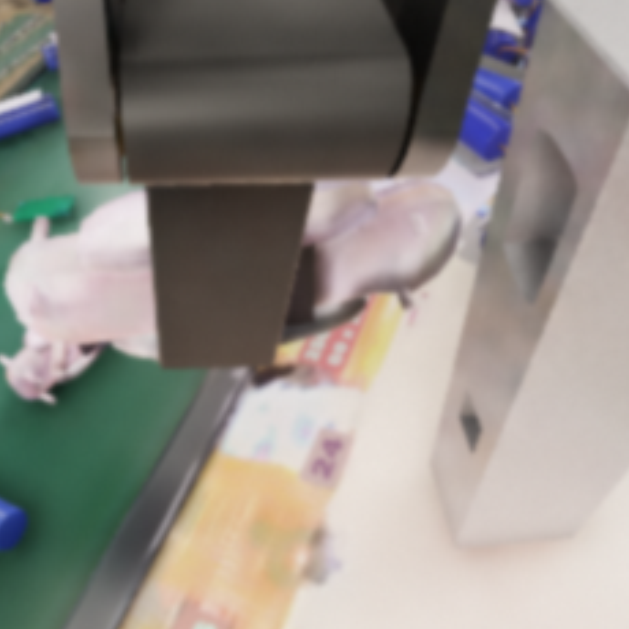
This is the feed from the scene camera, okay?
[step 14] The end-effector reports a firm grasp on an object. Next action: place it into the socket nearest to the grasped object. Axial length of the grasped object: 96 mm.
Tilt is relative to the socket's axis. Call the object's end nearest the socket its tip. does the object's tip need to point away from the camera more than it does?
no
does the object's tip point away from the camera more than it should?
yes
